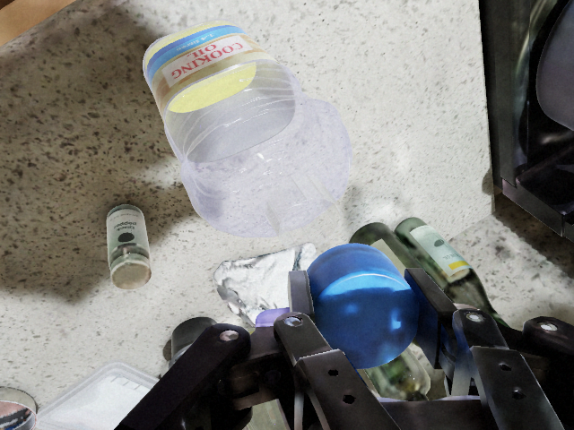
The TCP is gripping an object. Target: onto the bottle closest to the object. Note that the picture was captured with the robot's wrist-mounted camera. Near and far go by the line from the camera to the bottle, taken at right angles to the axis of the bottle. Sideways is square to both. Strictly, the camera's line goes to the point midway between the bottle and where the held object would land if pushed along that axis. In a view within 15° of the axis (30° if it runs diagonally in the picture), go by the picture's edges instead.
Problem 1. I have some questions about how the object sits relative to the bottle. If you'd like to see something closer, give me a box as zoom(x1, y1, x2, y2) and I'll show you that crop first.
zoom(180, 110, 460, 390)
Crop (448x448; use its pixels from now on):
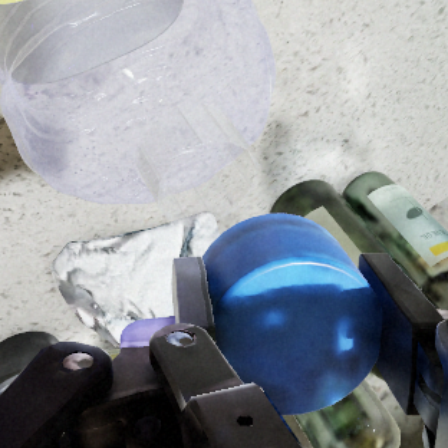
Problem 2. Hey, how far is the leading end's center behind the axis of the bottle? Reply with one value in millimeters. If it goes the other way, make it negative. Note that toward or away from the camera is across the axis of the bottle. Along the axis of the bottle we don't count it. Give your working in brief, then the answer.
Leading end at [270, 284], bottle at [209, 185]
Gap along the axis ≈ 48.0 mm
Pushed straight on, it lands at [200, 176]
Its miss has a component of 12.1 px toward the viewer
Scale that way ≈ 2.17 px/mm
Offset = 12.1 / 2.17 = 5.6 mm
Answer: -5.6
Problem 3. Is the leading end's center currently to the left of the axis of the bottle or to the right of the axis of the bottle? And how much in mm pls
0.8 mm left
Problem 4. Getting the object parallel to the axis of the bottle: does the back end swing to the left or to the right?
right
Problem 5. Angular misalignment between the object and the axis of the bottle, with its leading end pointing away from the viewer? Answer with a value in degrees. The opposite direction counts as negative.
25
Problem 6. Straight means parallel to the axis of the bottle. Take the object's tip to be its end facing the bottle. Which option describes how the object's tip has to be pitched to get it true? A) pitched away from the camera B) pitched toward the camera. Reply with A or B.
B
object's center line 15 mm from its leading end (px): [283, 314]
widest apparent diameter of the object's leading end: 157 px
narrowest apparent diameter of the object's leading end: 136 px
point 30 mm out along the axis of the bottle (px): [250, 247]
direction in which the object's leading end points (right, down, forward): [-0.07, -0.33, 0.94]
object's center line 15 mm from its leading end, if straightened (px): [298, 327]
